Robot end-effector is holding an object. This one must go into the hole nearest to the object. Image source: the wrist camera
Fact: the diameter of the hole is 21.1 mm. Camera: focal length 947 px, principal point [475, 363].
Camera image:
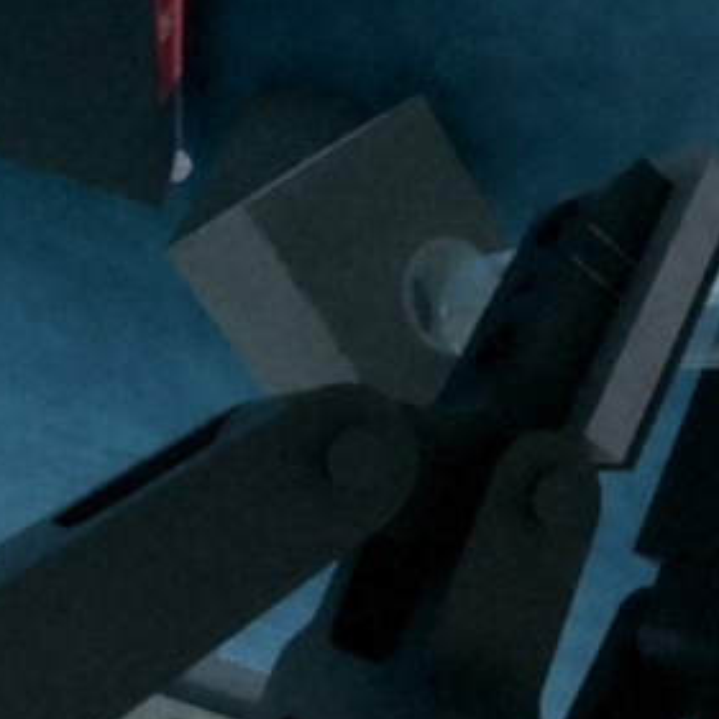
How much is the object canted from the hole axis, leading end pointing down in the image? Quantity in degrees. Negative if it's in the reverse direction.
-2
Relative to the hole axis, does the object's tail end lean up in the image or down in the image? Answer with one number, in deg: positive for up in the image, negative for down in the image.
-2
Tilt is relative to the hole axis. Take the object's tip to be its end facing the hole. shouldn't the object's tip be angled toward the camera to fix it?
yes
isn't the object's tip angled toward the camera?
no
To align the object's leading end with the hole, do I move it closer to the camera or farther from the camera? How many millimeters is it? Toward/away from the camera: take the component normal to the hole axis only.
7.0 mm farther
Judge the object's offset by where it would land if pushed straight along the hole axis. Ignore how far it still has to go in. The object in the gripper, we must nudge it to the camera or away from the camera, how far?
Away from the camera, 7.0 mm.
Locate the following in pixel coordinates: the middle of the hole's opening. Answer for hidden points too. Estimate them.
[454, 296]
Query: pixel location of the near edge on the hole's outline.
[410, 306]
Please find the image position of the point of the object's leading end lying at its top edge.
[476, 258]
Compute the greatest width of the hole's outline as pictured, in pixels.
108
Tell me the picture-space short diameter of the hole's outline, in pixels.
86
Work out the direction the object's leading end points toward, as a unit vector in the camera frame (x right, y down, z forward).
[-0.46, 0.01, 0.89]
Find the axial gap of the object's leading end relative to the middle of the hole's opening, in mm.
18.3
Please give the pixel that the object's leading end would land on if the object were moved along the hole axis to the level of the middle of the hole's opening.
[430, 325]
